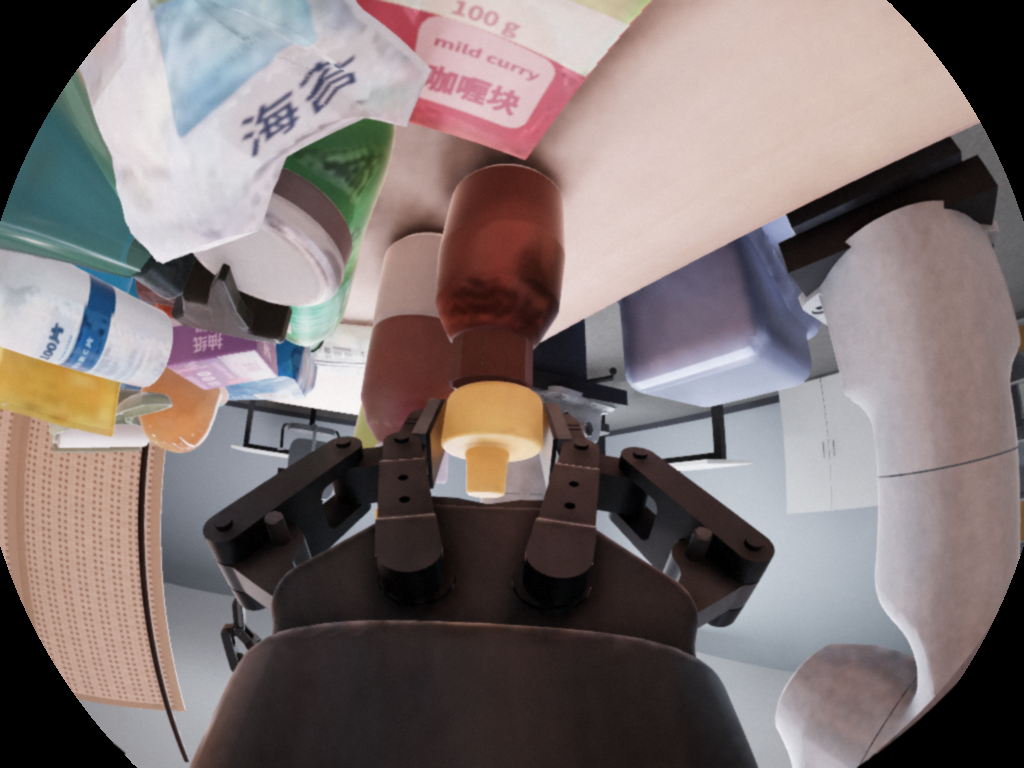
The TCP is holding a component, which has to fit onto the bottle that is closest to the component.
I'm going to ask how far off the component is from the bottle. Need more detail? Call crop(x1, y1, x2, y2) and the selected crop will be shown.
crop(410, 350, 580, 520)
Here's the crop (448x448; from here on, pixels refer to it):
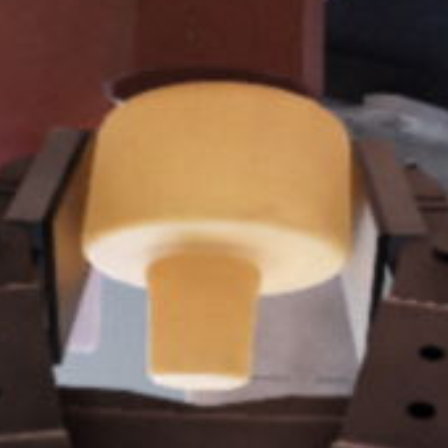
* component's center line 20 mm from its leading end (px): [220, 256]
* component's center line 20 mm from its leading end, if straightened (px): [219, 261]
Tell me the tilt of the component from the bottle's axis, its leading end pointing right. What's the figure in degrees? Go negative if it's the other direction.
-0.3
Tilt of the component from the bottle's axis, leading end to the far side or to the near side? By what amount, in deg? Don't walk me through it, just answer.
11.8° to the far side
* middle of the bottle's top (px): [211, 97]
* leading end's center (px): [224, 136]
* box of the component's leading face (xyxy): [99, 78, 348, 183]
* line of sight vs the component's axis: 65.3°
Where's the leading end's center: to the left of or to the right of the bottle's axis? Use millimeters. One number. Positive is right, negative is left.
+2.3
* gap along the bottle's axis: 5.7 mm
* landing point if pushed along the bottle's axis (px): [225, 102]
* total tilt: 11.8°
